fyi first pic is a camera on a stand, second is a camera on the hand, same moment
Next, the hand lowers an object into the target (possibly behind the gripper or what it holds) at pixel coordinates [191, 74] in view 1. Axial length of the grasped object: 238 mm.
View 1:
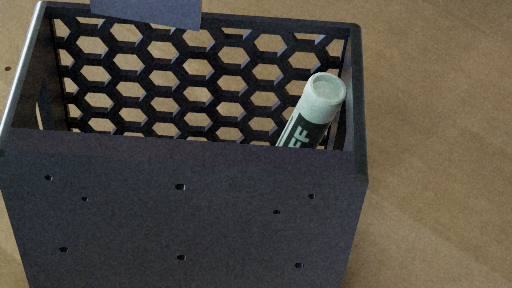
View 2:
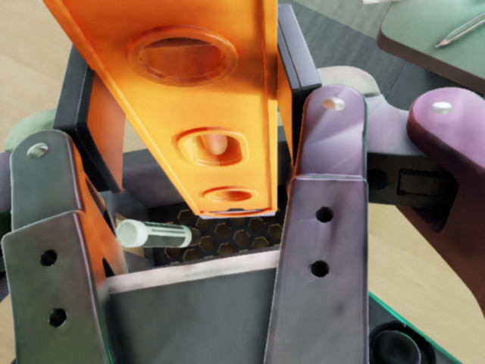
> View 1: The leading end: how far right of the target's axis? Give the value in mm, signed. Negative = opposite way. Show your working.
Leading end at [146, 14], target at [191, 74]
Gap along the axis ≈ 20.0 mm
Pushed straight in, it lands at [148, 52]
Its miss has a component of 41.8 px left
Scale that way ≈ 2.57 px/mm
Offset = 41.8 / 2.57 = 16.3 mm
Answer: -16.3
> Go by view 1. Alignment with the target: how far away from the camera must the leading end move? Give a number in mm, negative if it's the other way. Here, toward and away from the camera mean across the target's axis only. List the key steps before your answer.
View 1: leading end at [146, 14], target at [191, 74]
View 2: leading end at [237, 210], target at [208, 204]
Let g be the gap along the axis, d the offset away from view 1's camera, and s the offset to the right in view 1
s ≈ -16.2 mm
In view 1 it looks 22.5 mm out along the axis: 0.69 g + 0.73 d + 0.03 s = 22.5
In view 2 it looks -10.7 mm out along the axis: 0.21 g - 0.96 d + 0.18 s = -10.7
Solving: g = 20.1 mm, d = 12.5 mm
Answer: -12.5
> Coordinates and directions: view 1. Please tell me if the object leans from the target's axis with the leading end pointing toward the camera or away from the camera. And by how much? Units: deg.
Away, 2 degrees
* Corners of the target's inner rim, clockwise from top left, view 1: [45, 5], [350, 28], [354, 151], [10, 127]
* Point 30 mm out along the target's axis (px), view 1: [191, 17]
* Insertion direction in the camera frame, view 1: [-0.06, 0.63, 0.78]
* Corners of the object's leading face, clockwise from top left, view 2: [201, 204], [273, 200], [274, 215], [201, 219]
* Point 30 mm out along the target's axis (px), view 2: [202, 194]
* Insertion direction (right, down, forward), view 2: [0.03, 0.23, 0.97]
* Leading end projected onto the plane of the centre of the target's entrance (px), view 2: [238, 215]
